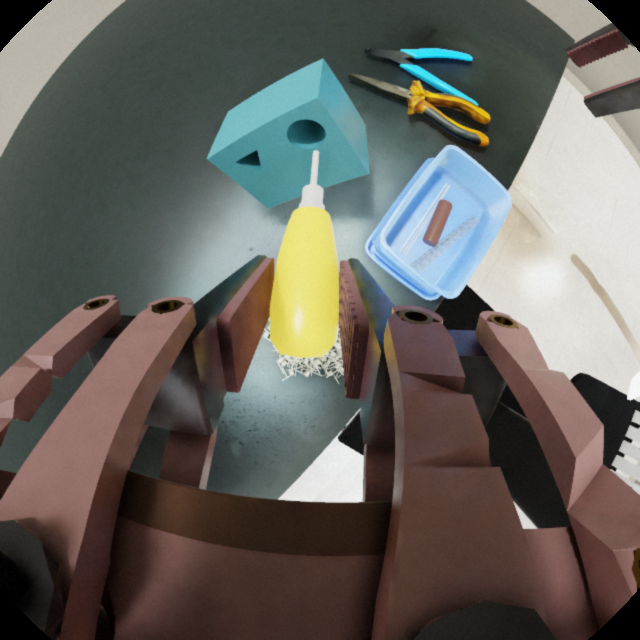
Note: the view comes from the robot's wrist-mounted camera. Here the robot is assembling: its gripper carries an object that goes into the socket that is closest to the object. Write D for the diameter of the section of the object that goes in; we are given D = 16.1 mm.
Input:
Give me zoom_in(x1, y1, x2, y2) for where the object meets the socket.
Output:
zoom_in(210, 90, 400, 280)
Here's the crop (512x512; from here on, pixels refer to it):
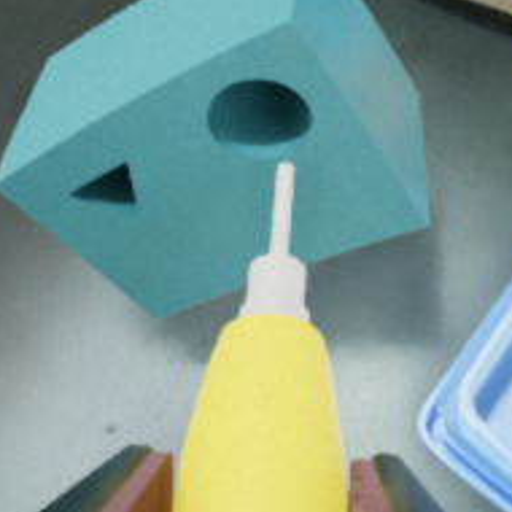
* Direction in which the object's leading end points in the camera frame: [0.05, -0.98, 0.19]
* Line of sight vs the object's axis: 46°
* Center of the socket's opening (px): (259, 120)
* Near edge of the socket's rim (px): (263, 79)
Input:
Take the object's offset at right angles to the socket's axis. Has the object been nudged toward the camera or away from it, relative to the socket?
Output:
Toward it
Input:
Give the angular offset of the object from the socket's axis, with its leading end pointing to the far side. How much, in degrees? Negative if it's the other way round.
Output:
-5
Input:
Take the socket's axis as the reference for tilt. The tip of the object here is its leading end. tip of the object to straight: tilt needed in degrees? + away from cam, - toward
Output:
+5°
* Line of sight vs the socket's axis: 37°
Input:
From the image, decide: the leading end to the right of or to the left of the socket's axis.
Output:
Right
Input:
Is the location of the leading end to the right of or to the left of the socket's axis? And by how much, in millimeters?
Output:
Right, 6 mm
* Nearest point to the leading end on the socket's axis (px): (251, 175)
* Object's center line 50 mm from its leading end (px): (267, 409)
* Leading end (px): (285, 168)
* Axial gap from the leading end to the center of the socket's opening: 18 mm
